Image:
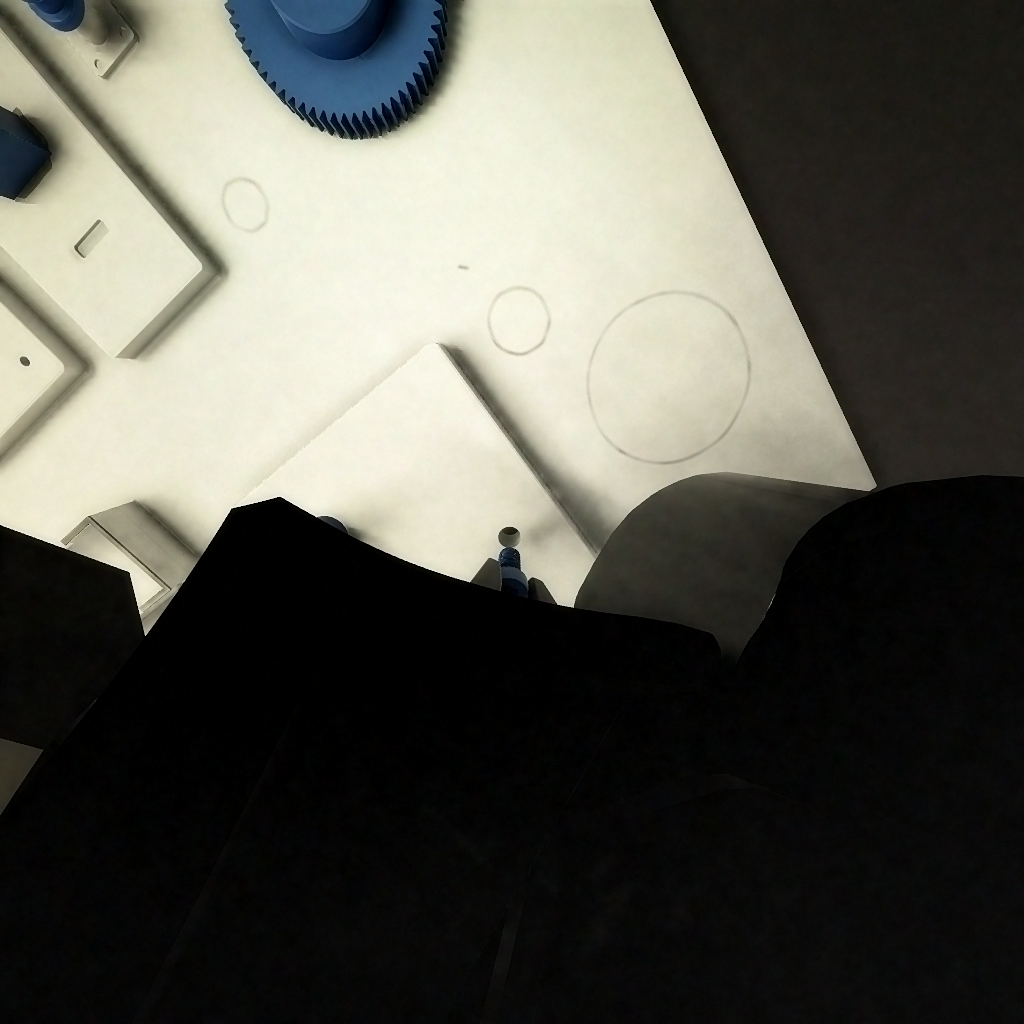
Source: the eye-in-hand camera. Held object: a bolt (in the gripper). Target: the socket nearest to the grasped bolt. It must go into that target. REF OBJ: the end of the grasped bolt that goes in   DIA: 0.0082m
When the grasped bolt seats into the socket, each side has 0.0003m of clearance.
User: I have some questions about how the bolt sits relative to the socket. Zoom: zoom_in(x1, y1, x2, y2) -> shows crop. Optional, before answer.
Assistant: zoom_in(440, 500, 540, 600)
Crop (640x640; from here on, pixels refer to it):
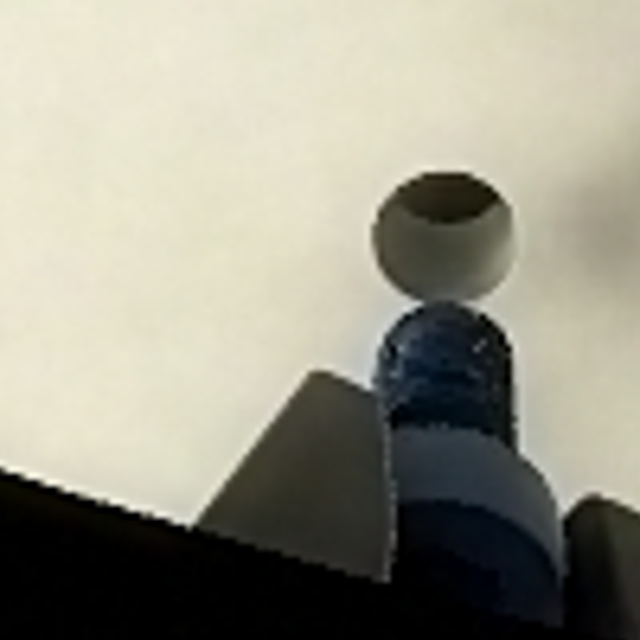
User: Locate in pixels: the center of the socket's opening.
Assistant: (446, 240)
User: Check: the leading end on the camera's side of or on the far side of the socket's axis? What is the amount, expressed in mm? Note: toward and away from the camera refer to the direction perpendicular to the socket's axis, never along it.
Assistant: 3 mm to the far side
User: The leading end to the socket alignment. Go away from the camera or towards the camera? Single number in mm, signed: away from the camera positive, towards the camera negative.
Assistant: -3
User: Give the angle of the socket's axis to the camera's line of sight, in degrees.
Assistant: 22
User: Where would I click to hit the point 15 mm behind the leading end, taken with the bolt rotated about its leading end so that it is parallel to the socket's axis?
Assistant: (443, 477)
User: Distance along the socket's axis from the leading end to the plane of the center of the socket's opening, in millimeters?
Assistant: 11 mm
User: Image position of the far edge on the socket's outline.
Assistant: (445, 306)
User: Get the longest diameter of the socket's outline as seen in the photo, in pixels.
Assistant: 144
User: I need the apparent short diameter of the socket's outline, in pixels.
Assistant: 132
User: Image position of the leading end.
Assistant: (445, 360)
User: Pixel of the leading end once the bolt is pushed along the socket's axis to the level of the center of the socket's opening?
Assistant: (446, 289)
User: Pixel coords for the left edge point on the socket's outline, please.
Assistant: (374, 239)
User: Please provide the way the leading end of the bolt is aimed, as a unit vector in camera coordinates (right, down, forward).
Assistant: [0.01, -0.34, 0.94]
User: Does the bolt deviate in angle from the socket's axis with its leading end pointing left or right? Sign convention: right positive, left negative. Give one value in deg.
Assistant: 0
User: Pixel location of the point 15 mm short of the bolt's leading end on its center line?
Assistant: (441, 483)
